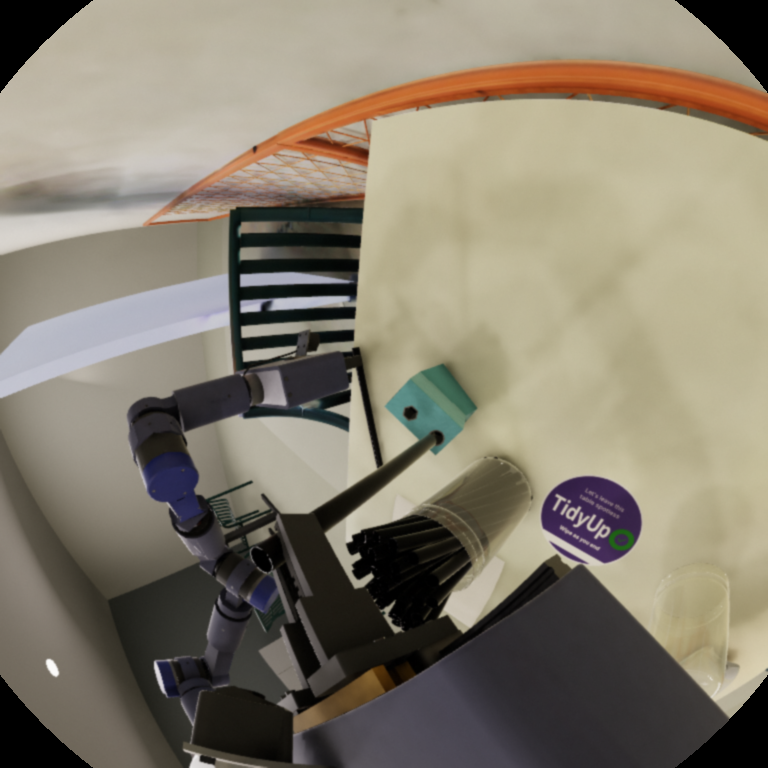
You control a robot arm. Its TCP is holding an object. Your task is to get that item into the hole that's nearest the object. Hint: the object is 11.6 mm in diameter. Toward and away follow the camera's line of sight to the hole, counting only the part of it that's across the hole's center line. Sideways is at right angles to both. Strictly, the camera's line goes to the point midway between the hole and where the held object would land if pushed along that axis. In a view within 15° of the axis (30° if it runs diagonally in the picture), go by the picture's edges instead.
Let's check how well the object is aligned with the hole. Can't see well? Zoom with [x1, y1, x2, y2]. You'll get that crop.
[380, 390, 480, 490]
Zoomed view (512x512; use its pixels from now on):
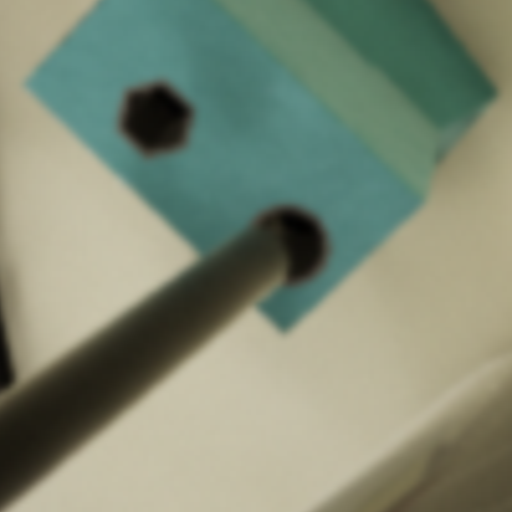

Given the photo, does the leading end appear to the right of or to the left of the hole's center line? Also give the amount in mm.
4.0 mm left

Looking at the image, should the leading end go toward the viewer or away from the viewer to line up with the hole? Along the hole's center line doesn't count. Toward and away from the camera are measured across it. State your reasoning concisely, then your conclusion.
Leading end at (256, 260), hole at (287, 245)
Gap along the axis ≈ 30.5 mm
Pushed straight in, it lands at (282, 207)
Its miss has a component of 32.6 px toward the viewer
Scale that way ≈ 5.06 px/mm
Offset = 32.6 / 5.06 = 6.4 mm
Final answer: Away

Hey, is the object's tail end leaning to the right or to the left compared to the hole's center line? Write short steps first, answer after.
Leading end at (256, 260)
50 mm back along its center line: (150, 341)
If it were straight, that would be at (200, 372)
The difference has a component of 58.7 px to the left
At about 7.02 px/mm, that's 58.7 / 7.02 = 8.4 mm
Its tail end leans asin(8.4 / 50) = 10° that way, so its leading end points to the right
Final answer: Left

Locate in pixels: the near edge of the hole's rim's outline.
(302, 214)

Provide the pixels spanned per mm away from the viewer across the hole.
5.0
